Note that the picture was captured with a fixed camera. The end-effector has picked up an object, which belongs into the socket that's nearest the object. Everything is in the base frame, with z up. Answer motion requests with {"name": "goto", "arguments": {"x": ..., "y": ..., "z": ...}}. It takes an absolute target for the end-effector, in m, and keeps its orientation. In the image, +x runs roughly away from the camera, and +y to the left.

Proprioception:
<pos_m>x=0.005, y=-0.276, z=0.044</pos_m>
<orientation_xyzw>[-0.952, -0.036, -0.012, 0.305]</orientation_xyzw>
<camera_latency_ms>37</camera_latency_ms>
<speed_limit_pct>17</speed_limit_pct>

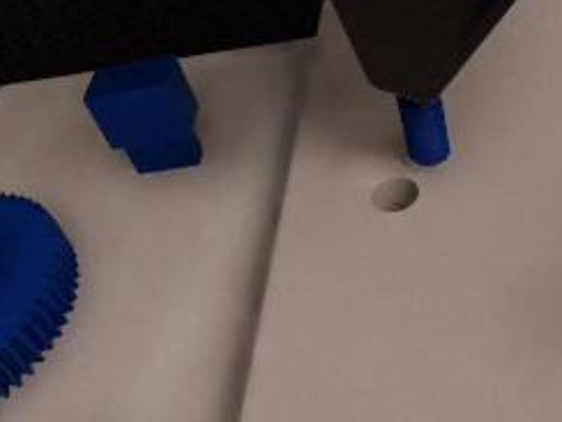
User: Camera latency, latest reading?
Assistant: 37 ms

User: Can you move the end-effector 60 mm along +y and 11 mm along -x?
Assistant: {"name": "goto", "arguments": {"x": -0.006, "y": -0.216, "z": 0.044}}

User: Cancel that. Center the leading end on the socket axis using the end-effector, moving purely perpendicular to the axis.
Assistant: {"name": "goto", "arguments": {"x": -0.003, "y": -0.268, "z": 0.044}}
